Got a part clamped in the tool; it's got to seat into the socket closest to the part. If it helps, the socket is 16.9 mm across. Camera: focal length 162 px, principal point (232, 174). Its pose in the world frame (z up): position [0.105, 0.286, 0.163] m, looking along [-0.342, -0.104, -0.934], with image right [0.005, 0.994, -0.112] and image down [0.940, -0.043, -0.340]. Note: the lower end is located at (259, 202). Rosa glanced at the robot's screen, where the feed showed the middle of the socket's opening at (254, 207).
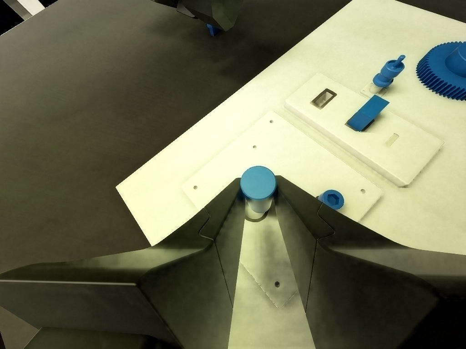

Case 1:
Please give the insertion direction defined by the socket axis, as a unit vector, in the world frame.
[0.00, 0.00, -1.00]
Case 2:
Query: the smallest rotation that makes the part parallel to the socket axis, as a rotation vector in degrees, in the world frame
[-3, 0, 0]
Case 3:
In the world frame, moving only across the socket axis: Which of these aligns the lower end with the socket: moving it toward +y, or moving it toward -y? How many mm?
4 mm -y
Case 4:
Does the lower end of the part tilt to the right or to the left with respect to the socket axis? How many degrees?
3 degrees right
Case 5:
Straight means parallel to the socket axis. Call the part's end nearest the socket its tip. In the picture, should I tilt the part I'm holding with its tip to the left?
Yes
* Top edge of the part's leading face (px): (259, 191)
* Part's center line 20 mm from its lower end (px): (259, 196)
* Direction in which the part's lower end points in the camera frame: [0.17, 0.34, 0.93]
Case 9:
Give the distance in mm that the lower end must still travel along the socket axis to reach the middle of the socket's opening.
Unclear when looking along the axis: probably 1 to 15 mm. A look from the side would help.
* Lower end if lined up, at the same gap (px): (254, 206)
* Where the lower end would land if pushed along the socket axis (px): (259, 203)
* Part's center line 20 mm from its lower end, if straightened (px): (261, 196)
